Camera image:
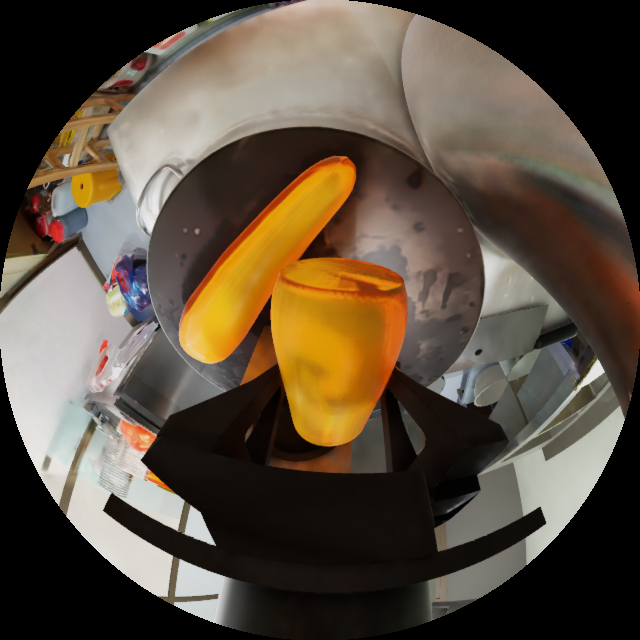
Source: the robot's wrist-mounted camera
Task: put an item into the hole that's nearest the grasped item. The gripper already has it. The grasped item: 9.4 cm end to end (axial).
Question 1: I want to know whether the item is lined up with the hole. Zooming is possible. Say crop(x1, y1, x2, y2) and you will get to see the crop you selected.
crop(210, 200, 510, 500)
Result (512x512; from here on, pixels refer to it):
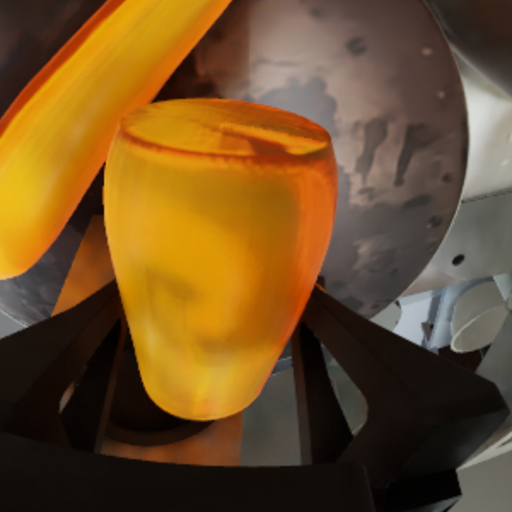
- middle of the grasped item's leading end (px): (204, 373)
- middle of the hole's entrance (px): (153, 376)
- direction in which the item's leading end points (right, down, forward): [-0.04, 0.87, 0.49]
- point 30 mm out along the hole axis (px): (147, 339)
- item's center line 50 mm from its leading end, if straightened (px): (213, 296)
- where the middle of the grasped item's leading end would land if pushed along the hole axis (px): (203, 378)
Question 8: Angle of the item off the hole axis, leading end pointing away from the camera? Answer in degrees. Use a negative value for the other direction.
-11
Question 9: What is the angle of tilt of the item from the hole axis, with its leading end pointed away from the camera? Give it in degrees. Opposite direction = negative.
-11
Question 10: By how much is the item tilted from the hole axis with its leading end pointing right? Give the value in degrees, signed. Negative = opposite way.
-2
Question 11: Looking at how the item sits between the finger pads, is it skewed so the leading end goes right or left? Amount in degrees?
right, 1°
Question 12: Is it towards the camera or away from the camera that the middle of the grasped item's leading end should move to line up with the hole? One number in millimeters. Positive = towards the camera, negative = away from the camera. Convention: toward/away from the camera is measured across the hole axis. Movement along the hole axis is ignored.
-1.0
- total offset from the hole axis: 19.4 mm
